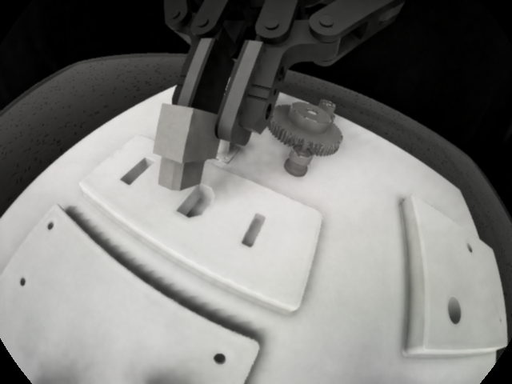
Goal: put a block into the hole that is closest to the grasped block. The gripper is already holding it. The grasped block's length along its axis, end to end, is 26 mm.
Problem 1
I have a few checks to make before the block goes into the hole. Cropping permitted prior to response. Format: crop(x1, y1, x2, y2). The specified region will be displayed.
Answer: crop(50, 80, 280, 310)
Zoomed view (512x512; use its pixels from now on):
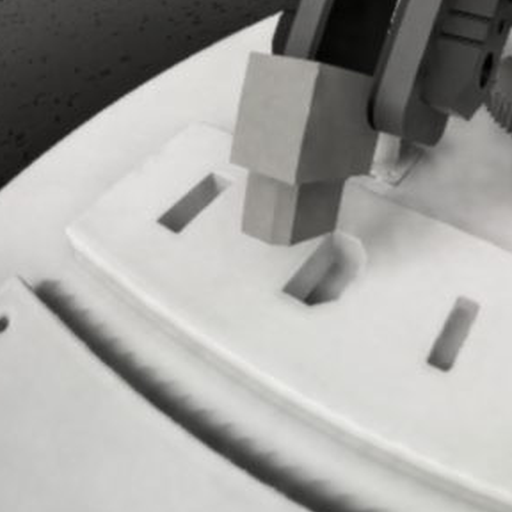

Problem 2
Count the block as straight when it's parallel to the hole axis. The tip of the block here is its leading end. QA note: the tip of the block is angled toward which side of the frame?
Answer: Left

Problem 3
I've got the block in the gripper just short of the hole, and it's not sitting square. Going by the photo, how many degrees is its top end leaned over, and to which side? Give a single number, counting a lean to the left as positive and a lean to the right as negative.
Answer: -13°

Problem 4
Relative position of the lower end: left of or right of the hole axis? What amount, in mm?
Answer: Left, 5.9 mm

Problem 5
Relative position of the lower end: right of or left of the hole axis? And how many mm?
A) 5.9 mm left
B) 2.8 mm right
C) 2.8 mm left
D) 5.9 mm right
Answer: A

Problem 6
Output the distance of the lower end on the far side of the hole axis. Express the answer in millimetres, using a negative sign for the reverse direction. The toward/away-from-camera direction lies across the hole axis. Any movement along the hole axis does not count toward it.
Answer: -4.9

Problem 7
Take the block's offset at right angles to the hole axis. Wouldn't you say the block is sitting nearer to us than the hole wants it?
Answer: Yes

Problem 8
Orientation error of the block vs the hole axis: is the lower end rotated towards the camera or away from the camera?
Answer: Towards
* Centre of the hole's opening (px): (329,268)
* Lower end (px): (293,230)
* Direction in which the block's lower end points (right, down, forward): [-0.26, 0.92, 0.29]
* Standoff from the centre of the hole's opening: 16.7 mm
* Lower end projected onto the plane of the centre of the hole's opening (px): (301,291)
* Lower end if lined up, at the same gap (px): (327,206)
